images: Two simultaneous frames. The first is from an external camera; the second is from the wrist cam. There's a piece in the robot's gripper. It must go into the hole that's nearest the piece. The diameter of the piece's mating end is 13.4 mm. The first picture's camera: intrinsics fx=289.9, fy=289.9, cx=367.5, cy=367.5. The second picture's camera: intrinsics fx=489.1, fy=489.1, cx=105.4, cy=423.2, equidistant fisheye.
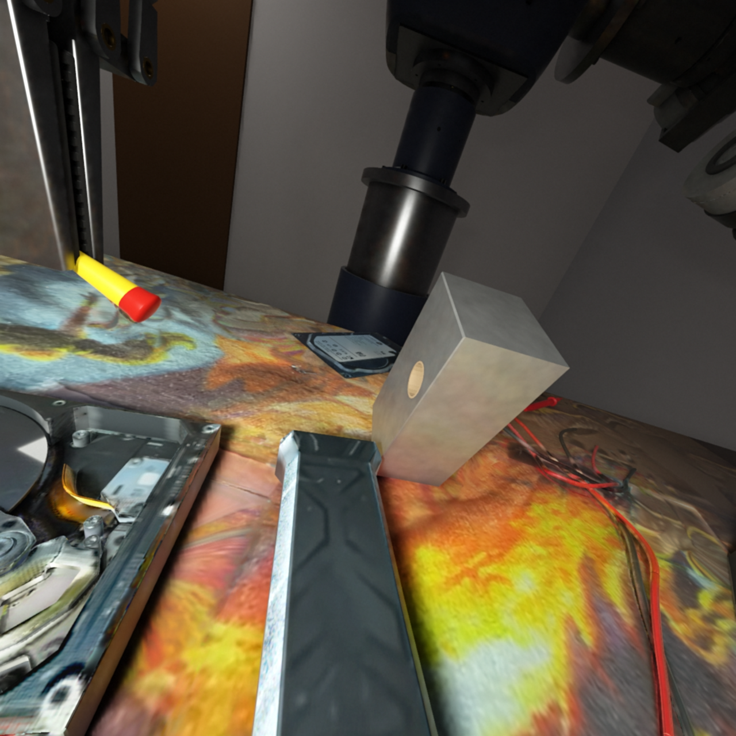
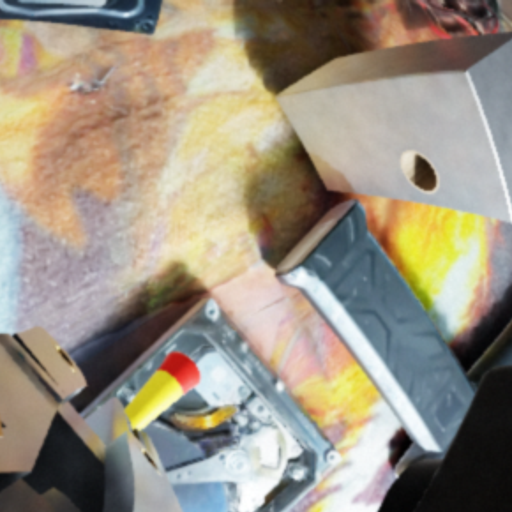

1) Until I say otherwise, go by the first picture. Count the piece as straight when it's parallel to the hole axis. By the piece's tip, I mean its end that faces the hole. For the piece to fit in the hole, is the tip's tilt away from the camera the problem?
Yes
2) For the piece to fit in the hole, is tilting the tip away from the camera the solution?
No
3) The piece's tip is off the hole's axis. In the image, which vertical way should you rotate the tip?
Up
